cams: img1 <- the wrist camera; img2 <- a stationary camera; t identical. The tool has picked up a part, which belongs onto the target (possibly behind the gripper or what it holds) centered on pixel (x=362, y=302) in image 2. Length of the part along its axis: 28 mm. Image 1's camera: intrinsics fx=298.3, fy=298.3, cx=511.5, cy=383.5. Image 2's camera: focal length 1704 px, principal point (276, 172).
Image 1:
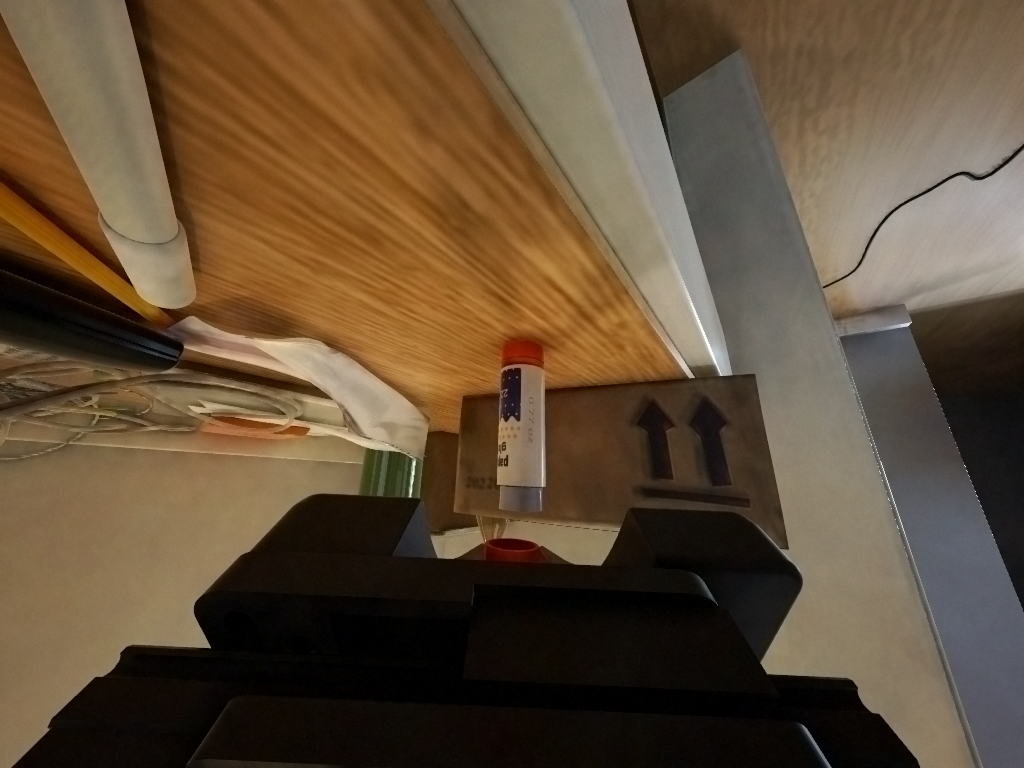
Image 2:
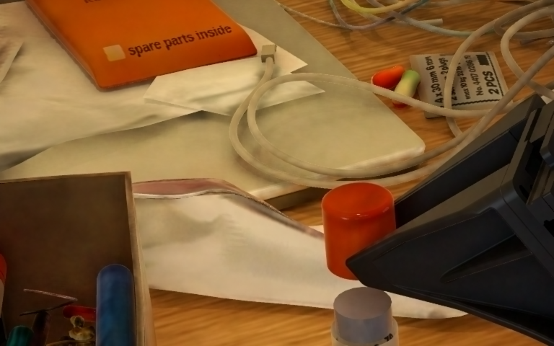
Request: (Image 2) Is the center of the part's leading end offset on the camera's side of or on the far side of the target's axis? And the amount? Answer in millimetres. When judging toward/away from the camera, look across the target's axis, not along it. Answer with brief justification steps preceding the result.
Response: Image 2: leading end at (362, 261), target at (362, 302)
Image 1: leading end at (512, 544), target at (520, 509)
Let g be the gap along the axis, d the offset away from image 2's camera, and s the offset to the right in image 2
s ≈ 1.0 mm
In image 2 it looks 15.2 mm out along the axis: 0.83 g + 0.56 d = 15.2
In image 1 it looks -3.6 mm across the axis (right is positive): -0.97 d - 0.26 s = -3.6
Solving: g = 16.0 mm, d = 3.4 mm
So: Far side, 3.4 mm
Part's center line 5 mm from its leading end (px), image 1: (511, 555)
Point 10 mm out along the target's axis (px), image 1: (520, 531)
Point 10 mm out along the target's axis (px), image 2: (361, 280)
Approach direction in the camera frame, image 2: [0.07, 0.87, 0.49]
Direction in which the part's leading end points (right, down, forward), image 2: [0.09, 0.88, 0.47]
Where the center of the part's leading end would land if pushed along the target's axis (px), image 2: (364, 297)
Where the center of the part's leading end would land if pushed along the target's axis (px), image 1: (513, 509)
